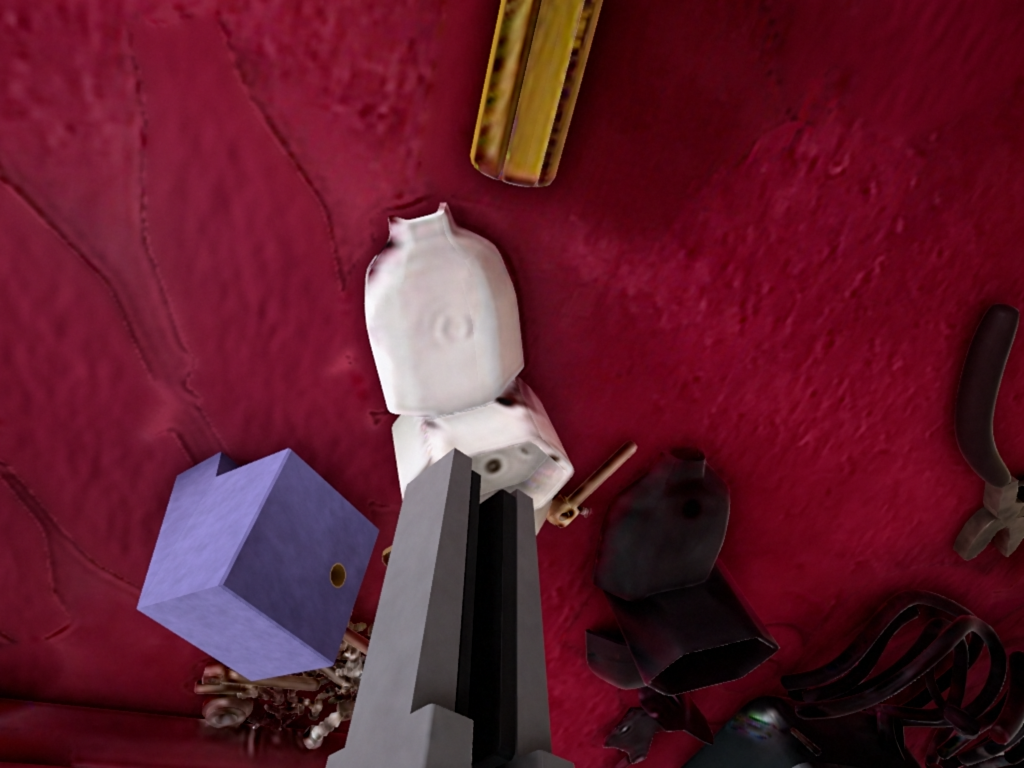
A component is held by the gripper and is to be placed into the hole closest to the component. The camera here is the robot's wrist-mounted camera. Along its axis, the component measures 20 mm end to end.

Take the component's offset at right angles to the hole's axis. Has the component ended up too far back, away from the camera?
No

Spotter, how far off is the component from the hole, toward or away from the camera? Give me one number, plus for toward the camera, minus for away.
+6.6 mm
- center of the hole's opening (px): [338, 575]
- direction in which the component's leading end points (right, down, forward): [-0.75, 0.49, 0.43]
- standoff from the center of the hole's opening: 19.1 mm
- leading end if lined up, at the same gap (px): [407, 556]
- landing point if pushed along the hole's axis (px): [315, 578]
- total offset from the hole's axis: 6.6 mm
